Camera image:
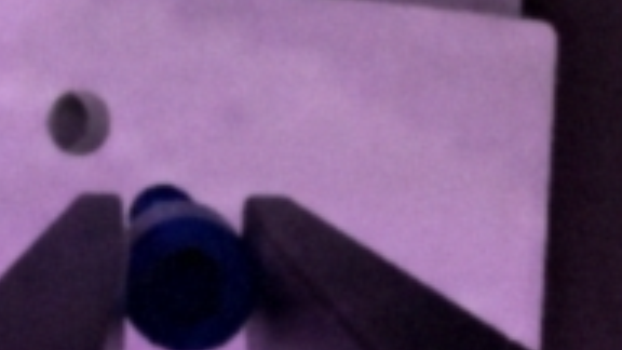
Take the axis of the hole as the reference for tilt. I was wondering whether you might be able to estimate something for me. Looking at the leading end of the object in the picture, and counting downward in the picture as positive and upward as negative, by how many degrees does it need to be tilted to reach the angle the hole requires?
+6°
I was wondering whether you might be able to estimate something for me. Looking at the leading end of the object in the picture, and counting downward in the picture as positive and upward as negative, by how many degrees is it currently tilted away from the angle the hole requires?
-6°
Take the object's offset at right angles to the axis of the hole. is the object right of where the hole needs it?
yes
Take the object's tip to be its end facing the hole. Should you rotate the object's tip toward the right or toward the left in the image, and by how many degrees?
Toward the left, 12°
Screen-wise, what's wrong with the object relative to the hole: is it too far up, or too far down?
It's too far down on the screen.
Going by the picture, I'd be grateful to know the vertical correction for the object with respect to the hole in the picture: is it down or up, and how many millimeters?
Up, 10 mm
